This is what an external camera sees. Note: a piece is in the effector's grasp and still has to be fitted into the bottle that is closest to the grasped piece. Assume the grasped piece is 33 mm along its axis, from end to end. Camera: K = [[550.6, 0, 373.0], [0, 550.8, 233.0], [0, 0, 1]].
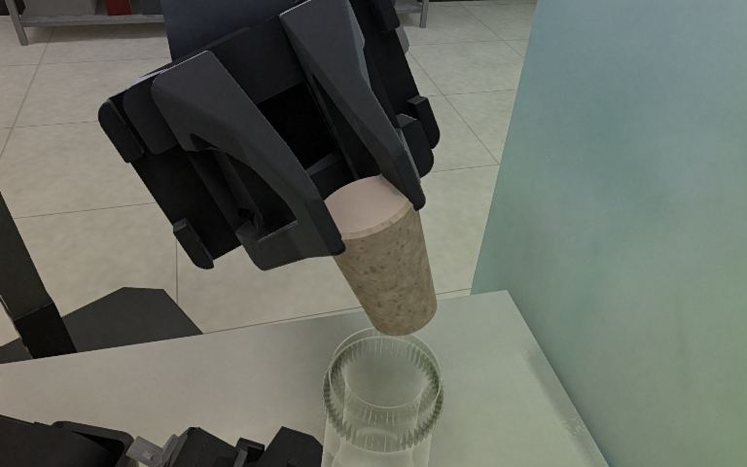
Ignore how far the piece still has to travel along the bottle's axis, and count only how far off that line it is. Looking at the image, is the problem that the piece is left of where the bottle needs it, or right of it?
It's right of it.
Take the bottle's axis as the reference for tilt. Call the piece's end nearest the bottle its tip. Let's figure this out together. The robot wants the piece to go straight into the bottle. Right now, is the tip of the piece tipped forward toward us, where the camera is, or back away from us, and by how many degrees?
Forward toward us, 2 degrees.
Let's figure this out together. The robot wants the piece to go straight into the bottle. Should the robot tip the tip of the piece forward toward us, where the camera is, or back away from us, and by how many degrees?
Back away from us, 2 degrees.
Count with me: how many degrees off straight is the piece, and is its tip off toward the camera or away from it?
2 degrees, toward the camera.
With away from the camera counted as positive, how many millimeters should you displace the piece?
-8 mm
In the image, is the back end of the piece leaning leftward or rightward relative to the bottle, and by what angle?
Leftward, 21°
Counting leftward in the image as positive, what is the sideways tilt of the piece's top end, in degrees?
21°
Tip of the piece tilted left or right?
Right
